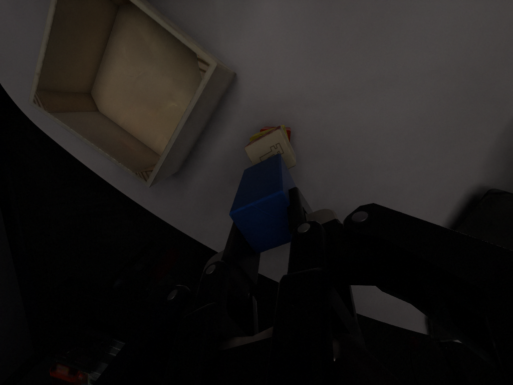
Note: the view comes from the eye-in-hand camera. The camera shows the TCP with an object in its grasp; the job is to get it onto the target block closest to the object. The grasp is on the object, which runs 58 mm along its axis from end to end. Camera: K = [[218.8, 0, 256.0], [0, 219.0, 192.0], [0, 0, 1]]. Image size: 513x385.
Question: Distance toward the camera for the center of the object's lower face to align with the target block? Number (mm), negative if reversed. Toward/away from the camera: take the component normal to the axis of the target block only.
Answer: 13
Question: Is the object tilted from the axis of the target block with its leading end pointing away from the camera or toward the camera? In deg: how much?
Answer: toward, 3.6°
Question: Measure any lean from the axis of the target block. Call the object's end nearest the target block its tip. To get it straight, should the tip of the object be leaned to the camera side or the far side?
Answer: Lean it 3.6° to the far side.
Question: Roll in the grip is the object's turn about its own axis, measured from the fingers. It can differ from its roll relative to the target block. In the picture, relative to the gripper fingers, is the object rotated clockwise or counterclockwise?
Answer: It's rotated clockwise.
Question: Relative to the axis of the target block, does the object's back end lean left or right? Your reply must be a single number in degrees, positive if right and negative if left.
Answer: 5.6
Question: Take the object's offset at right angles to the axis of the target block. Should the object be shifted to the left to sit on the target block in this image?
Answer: Yes
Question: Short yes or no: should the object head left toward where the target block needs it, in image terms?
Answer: Yes
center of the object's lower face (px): (270, 178)
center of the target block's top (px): (269, 156)
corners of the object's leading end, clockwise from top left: (242, 170), (279, 152), (296, 186), (261, 201)
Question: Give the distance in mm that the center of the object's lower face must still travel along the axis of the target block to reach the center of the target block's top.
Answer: Unclear from nearly end-on: about 0 to 11 mm. A side view would help.
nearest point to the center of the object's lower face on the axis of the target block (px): (268, 159)
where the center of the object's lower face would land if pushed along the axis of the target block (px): (271, 175)
